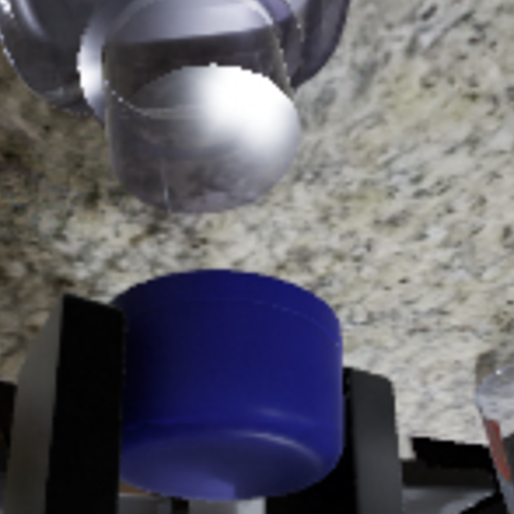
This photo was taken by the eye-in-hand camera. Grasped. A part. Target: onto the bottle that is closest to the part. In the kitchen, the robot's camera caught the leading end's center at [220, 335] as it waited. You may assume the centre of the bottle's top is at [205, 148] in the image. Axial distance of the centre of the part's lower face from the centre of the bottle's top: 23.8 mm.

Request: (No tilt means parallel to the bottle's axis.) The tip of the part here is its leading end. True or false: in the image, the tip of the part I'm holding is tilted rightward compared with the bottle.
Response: True

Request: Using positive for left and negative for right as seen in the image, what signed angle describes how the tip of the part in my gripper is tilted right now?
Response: -8.9°

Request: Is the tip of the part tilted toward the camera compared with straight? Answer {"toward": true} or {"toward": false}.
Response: {"toward": true}

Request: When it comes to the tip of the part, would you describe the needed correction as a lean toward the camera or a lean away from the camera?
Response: Away

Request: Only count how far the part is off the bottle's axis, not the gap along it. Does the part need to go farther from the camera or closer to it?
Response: Closer to the camera, by 8 mm.

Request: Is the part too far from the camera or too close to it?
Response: Too far from the camera, by 8 mm.

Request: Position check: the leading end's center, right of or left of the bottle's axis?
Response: Left

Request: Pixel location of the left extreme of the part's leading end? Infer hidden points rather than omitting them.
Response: [101, 337]

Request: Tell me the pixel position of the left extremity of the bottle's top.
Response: [109, 163]

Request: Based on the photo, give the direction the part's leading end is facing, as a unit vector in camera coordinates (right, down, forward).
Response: [0.02, -0.92, 0.39]

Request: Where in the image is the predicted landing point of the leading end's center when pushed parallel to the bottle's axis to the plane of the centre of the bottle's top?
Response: [198, 195]

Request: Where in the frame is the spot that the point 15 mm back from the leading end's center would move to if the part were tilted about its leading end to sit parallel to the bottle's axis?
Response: [236, 440]

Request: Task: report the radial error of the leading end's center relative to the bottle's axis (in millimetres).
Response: 9 mm

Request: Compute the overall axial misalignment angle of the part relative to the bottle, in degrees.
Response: 9.6°
